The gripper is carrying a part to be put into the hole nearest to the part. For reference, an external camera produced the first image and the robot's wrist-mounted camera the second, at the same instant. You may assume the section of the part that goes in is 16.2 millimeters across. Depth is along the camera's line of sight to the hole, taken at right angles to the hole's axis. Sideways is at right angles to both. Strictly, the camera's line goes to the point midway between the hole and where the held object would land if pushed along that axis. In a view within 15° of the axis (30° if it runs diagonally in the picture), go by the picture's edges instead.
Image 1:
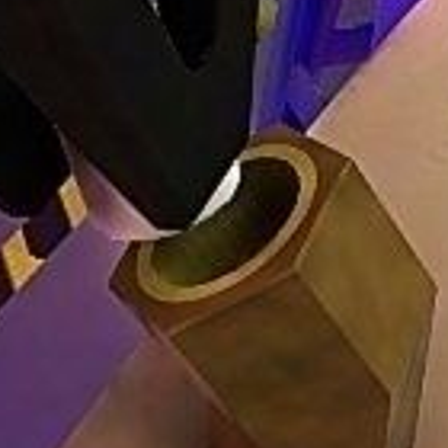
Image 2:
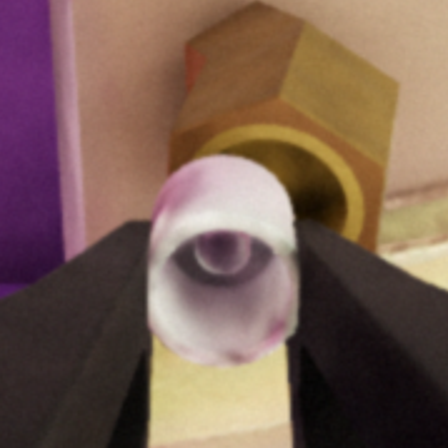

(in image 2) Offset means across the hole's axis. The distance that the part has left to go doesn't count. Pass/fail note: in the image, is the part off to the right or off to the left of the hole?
Off to the left

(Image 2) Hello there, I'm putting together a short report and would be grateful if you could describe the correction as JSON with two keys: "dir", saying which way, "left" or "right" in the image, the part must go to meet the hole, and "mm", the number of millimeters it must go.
{"dir": "right", "mm": 4.8}

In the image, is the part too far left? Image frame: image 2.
Yes

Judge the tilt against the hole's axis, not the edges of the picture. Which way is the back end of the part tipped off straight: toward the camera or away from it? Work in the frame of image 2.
The back end is tipped toward the camera.

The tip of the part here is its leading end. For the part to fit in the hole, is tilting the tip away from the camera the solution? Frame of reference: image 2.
No

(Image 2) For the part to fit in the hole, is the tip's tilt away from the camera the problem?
Yes

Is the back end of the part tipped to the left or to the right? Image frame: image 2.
right
